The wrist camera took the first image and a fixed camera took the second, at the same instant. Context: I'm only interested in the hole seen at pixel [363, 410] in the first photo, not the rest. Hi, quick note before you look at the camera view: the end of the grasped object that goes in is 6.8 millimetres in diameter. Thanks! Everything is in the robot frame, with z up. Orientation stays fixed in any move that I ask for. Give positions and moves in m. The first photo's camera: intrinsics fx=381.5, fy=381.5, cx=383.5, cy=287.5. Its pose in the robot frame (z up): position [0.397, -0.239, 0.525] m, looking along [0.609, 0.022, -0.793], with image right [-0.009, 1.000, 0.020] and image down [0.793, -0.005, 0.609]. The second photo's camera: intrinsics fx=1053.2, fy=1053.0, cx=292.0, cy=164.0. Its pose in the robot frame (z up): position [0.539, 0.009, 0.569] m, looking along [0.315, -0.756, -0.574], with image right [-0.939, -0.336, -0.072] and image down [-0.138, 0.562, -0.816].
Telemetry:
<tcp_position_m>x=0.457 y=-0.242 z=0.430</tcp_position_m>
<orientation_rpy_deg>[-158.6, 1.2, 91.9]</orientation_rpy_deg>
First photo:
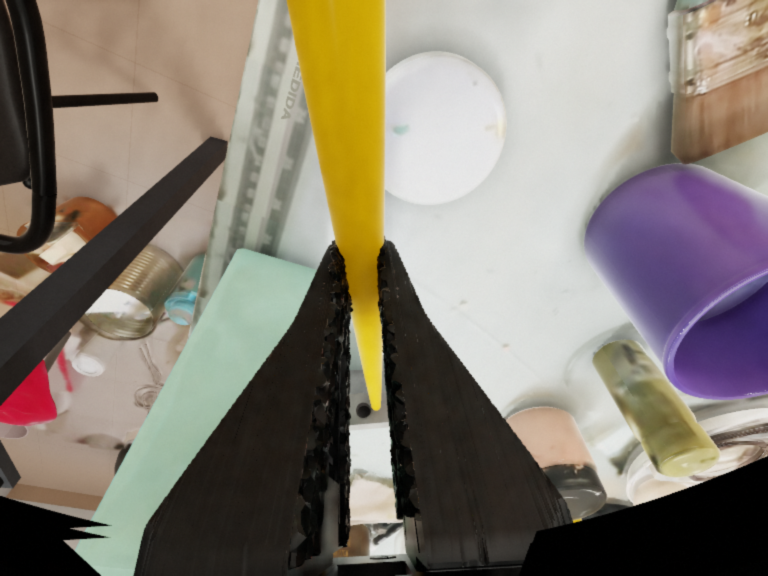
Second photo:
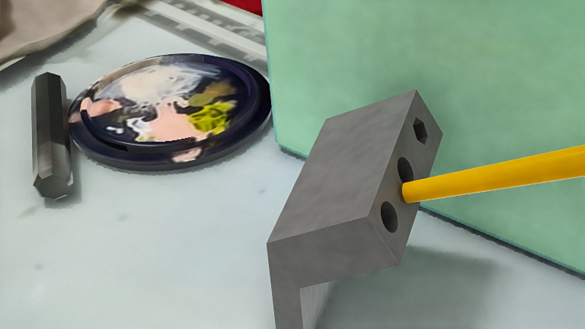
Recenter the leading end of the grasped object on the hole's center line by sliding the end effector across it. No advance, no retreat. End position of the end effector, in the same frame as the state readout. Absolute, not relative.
x=0.458 y=-0.250 z=0.432
